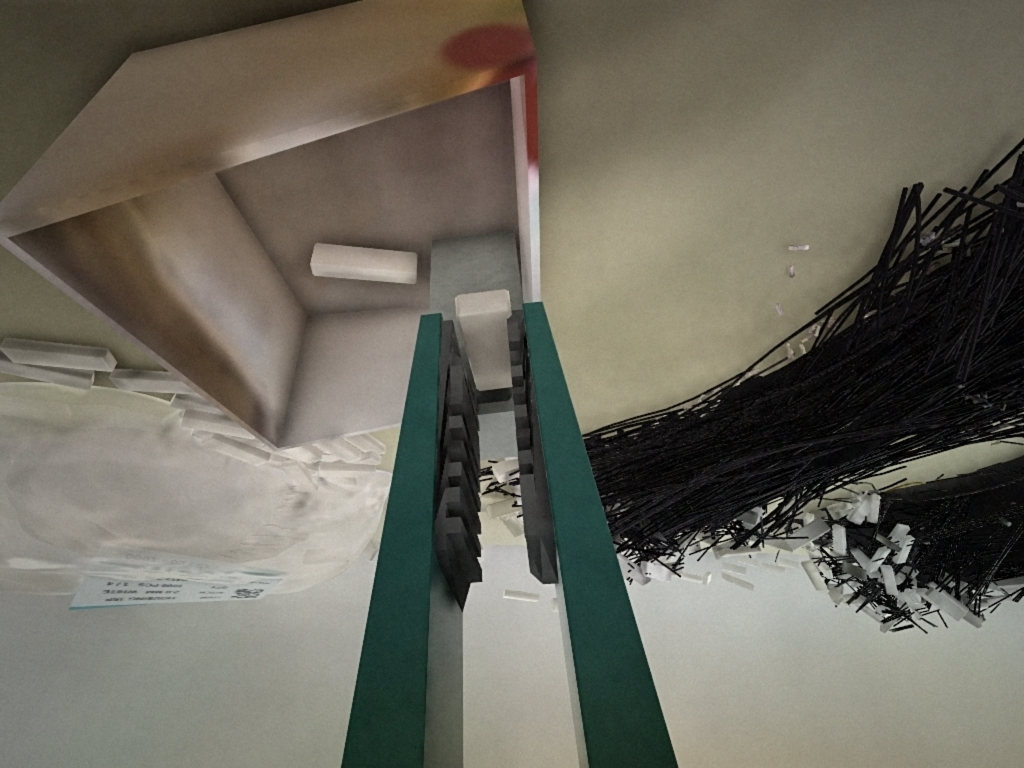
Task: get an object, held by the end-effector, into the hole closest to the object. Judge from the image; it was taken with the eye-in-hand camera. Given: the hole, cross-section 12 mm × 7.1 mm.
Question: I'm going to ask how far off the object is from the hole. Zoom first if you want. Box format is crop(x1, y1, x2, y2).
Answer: crop(410, 240, 620, 450)
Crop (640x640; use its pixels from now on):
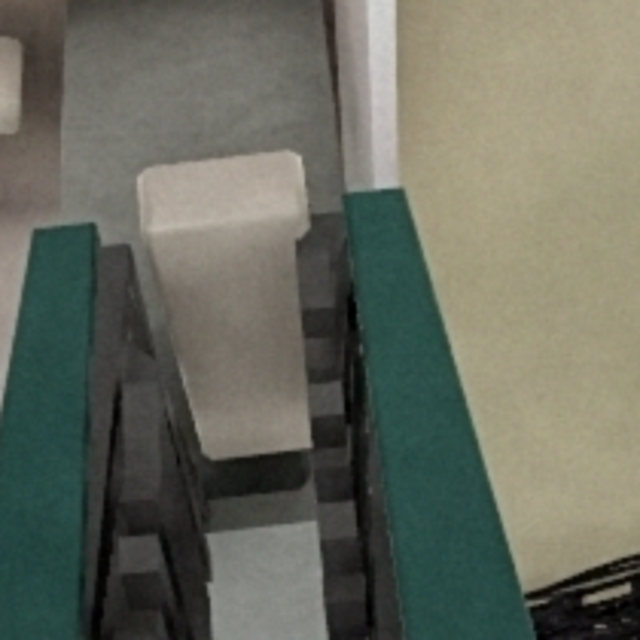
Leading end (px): [265, 427]
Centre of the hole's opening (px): [237, 459]
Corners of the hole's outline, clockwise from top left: [165, 432], [305, 416], [311, 488], [167, 504]
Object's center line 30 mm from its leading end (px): [225, 208]
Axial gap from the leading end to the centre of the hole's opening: 0.1 cm
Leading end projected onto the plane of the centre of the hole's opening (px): [266, 434]
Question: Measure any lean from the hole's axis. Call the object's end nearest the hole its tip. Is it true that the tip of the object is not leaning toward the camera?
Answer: Yes
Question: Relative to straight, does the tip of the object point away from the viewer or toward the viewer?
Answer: away
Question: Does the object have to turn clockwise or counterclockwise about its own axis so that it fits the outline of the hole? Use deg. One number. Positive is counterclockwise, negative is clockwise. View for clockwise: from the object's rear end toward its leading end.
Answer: -1
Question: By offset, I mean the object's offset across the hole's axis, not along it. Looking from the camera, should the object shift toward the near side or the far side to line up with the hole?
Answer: Near side
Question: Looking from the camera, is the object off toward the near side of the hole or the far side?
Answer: Far side
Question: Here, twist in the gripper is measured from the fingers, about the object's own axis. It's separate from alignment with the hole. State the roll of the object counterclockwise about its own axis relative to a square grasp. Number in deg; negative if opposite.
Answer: 1
